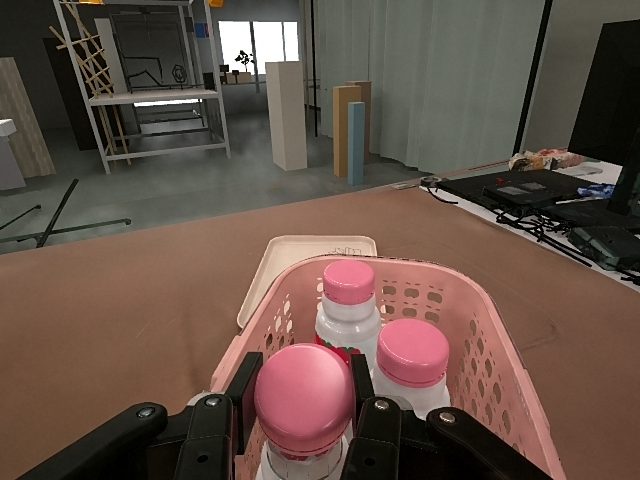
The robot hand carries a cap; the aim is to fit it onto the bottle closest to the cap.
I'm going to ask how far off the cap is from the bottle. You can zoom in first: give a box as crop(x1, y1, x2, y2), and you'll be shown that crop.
crop(200, 300, 380, 480)
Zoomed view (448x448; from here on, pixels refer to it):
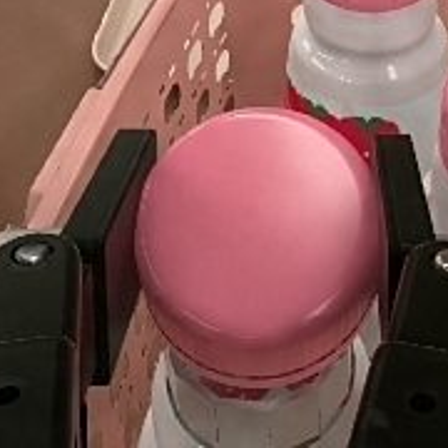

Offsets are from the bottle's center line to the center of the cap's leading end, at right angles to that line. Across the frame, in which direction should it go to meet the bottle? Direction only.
left

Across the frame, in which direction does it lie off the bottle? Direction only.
right

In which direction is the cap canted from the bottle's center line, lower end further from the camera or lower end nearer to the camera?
further

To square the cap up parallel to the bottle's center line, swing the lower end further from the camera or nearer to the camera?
nearer

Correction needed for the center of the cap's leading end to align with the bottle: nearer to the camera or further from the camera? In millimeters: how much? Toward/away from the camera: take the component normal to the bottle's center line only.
further, 2 mm

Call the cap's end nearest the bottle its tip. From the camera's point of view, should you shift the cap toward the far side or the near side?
The far side
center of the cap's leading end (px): [261, 257]
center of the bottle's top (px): [257, 313]
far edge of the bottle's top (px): [251, 233]
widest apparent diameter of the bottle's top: 193 px
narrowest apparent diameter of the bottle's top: 172 px
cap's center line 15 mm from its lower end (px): [258, 213]
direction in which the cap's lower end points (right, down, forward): [0.01, 0.76, 0.65]
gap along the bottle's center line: 17 mm
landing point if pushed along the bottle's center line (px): [266, 320]
